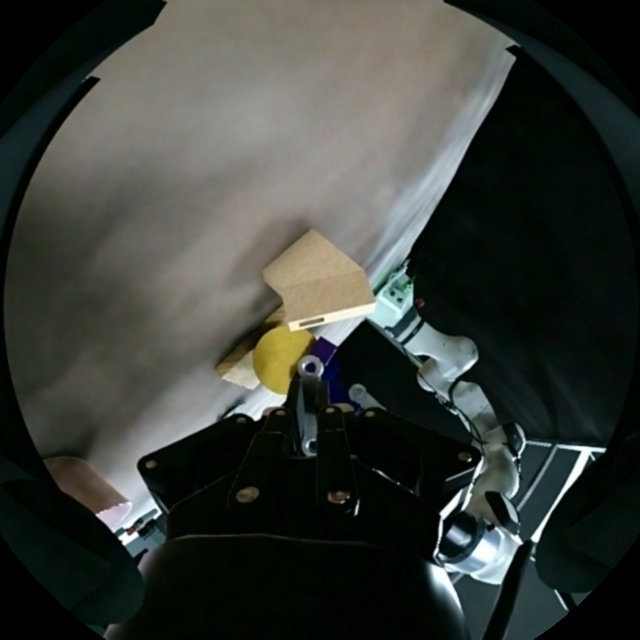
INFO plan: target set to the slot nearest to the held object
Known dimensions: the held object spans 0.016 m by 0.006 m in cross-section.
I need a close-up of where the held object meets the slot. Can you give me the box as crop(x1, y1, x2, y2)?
crop(230, 290, 400, 460)
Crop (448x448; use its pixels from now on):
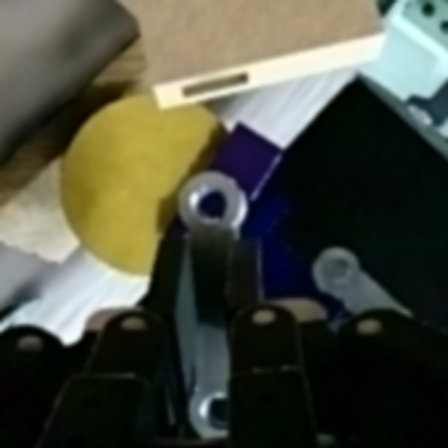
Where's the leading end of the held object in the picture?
(210, 173)
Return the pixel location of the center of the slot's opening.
(215, 85)
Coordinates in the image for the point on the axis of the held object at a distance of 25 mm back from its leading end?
(215, 273)
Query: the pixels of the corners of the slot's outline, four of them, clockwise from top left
(180, 87), (248, 71), (248, 83), (183, 98)
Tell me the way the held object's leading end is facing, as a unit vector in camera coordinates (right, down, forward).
[-0.05, -0.96, 0.26]
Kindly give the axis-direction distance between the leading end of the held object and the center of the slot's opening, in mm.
20.3
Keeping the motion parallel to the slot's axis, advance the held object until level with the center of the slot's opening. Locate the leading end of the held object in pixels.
(193, 100)
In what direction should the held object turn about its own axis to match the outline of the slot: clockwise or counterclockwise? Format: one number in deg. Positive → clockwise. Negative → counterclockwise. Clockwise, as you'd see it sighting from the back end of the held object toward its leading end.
+12
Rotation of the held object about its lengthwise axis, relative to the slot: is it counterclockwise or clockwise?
counterclockwise
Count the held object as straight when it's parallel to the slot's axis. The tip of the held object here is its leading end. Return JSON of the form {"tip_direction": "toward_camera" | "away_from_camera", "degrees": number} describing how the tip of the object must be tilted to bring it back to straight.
{"tip_direction": "away_from_camera", "degrees": 9}
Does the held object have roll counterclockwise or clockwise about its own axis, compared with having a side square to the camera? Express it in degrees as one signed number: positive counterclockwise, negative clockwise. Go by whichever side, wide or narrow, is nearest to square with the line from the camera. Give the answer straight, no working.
+13
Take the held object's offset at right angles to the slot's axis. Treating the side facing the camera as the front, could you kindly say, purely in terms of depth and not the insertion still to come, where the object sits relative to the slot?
Behind it
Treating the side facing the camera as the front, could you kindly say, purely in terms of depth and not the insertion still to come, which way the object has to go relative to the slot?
Toward the front
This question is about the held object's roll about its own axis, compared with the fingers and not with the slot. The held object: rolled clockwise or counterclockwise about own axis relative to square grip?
counterclockwise
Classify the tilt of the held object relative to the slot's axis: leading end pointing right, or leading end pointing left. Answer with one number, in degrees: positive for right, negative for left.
+11
